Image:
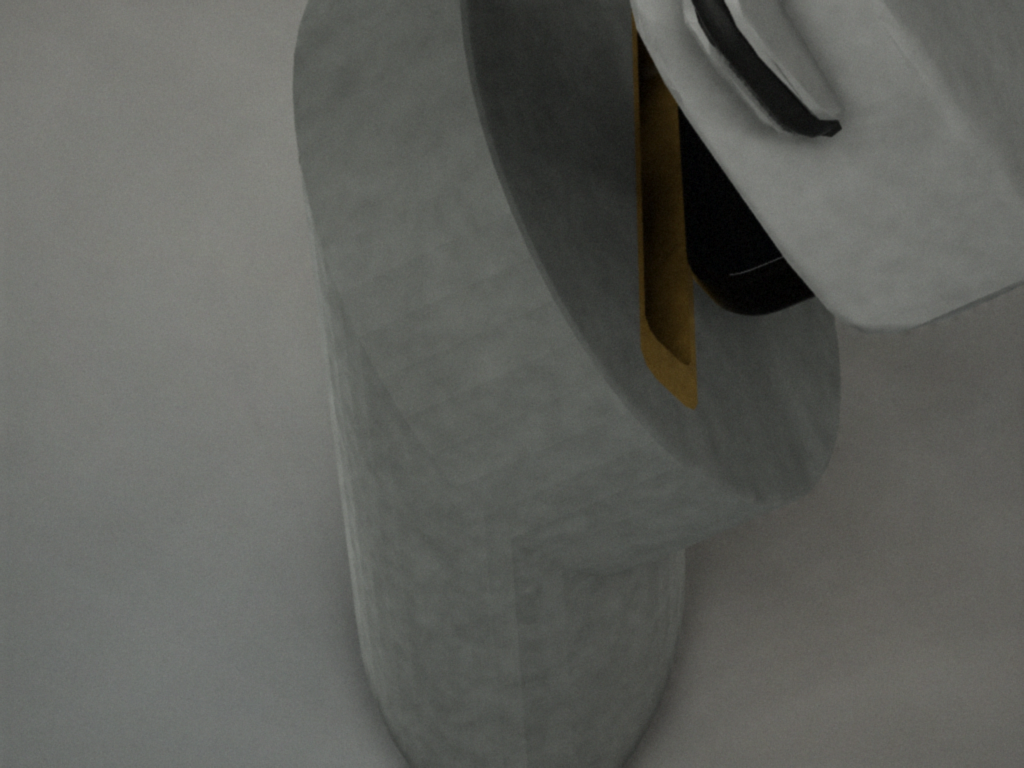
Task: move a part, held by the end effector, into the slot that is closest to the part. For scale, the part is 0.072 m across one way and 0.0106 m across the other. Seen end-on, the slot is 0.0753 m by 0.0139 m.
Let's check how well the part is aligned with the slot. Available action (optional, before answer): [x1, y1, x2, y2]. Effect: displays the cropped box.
[410, 0, 990, 580]
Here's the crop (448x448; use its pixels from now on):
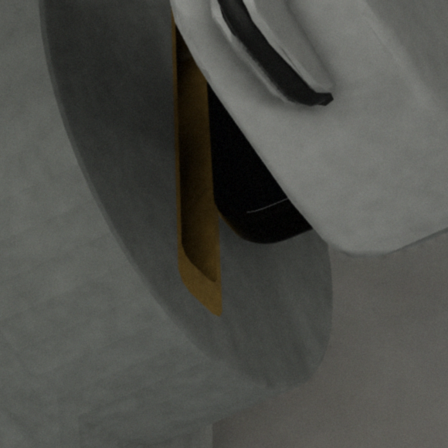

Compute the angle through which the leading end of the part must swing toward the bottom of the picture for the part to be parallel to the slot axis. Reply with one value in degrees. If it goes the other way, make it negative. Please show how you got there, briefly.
Leading end at [215, 129]
10 mm back along its center line: [254, 112]
If it were straight, that would be at [253, 111]
The difference has a component of 1.6 px toward the bottom of the picture
At about 4.51 px/mm, that's 1.6 / 4.51 = 0.4 mm
Its rear end leans asin(0.4 / 10) = 2° that way, so its leading end points toward the top of the picture
Answer: 2

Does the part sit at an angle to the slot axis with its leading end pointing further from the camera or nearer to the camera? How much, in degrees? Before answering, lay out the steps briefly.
Leading end at [215, 129]
10 mm back along its center line: [254, 112]
If it were straight, that would be at [253, 111]
The difference has a component of 0.7 px further from the camera
At about 1.69 px/mm, that's 0.7 / 1.69 = 0.4 mm
Its rear end leans asin(0.4 / 10) = 2° that way, so its leading end points nearer to the camera
Answer: nearer, 2°

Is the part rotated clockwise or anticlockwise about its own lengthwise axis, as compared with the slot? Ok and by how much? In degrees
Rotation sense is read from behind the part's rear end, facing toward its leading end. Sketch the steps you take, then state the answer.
Across its leading end, its midline runs from [205, 117] to [226, 140]
Matched to the slot, that would run from [205, 116] to [226, 141]
So it's rolled about 1° anticlockwise
Answer: anticlockwise, 1°
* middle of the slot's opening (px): [195, 142]
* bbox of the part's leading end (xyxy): [199, 23, 232, 239]
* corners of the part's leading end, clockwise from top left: [199, 23], [220, 47], [232, 239], [210, 215]
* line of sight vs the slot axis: 67°
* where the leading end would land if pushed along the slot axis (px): [191, 140]
